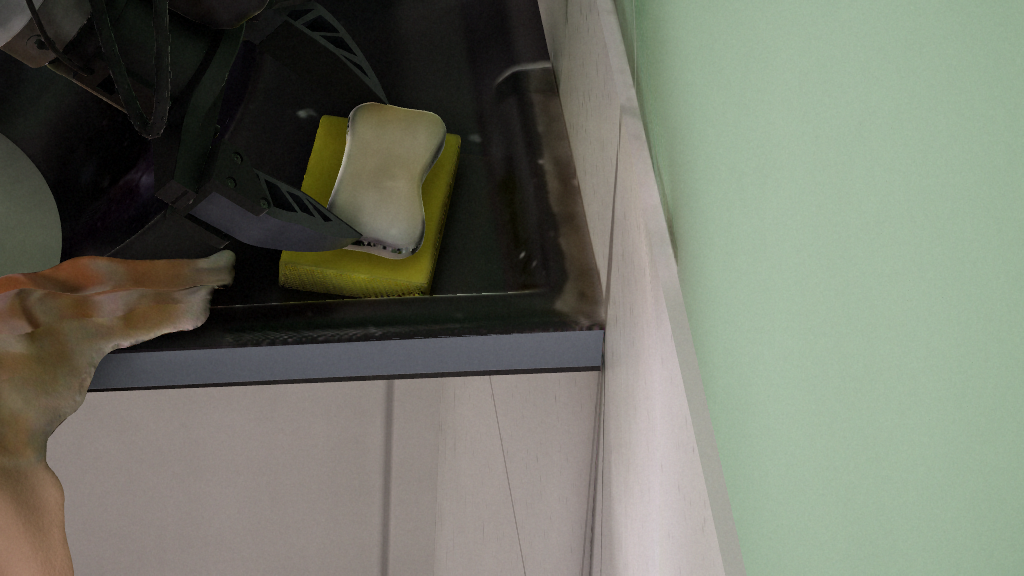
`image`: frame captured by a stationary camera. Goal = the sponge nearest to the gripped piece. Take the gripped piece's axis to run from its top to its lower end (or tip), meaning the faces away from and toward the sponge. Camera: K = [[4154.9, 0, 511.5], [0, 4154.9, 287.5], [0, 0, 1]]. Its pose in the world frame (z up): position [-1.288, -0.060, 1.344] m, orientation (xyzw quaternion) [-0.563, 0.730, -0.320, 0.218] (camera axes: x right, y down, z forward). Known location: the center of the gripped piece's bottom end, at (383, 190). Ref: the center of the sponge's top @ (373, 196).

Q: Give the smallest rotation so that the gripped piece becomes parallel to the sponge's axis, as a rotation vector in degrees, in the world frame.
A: [-2, 7, 0]

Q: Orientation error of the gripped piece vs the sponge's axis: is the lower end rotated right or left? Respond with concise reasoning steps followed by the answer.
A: Lower end at (383, 190)
10 mm back along its center line: (385, 176)
If it were straight, that would be at (384, 175)
The difference has a component of 1.3 px right
At about 2.11 px/mm, that's 1.3 / 2.11 = 0.6 mm
Its top leans asin(0.6 / 10) = 3° that way, so its lower end points left
So: Left

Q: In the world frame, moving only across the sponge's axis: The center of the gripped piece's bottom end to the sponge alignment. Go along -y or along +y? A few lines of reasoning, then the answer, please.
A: Move right ≈ -5.0 mm, along [-0.27, -0.96, 0.00]
Move to the far side ≈ 5.2 mm, along [0.96, -0.27, 0.00]
y: -5.0 × -0.96 + 5.2 × -0.27 = 3.4 mm
So: +y

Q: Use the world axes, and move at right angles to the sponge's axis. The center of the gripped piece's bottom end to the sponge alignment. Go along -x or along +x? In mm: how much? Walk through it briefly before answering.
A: Move right ≈ -5.0 mm, along [-0.27, -0.96, 0.00]
Move to the far side ≈ 5.2 mm, along [0.96, -0.27, 0.00]
x: -5.0 × -0.27 + 5.2 × 0.96 = 6.3 mm
So: +x, 6.3 mm

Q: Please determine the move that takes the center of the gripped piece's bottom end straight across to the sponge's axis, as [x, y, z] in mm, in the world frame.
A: [6.3, 3.4, 0.0]

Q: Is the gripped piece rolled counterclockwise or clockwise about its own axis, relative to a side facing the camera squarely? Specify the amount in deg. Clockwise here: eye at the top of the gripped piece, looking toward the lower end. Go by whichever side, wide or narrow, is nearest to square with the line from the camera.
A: Clockwise, 5°

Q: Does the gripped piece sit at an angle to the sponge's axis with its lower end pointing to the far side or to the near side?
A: Far side

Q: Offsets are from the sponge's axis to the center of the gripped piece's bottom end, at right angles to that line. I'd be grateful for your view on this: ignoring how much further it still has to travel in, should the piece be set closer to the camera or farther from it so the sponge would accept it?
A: farther

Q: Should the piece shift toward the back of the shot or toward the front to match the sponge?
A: Toward the back

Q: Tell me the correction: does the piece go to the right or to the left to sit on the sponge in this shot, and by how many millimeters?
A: To the left, 5.0 millimeters

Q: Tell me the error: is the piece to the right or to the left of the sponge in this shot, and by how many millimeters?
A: To the right, 5.0 millimeters

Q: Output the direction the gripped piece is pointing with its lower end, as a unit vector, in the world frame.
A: [0.12, 0.03, -0.99]

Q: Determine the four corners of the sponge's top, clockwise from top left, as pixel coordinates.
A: (320, 112), (464, 132), (428, 283), (278, 262)

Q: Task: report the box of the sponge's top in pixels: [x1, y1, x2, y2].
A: [278, 112, 464, 283]

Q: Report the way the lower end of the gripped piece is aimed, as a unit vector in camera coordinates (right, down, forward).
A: [-0.10, 0.63, 0.77]

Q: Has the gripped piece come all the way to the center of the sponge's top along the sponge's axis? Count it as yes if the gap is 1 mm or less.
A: No

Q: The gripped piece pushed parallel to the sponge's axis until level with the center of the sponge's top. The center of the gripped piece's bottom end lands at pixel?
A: (383, 204)

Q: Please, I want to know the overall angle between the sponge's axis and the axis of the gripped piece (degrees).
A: 7°
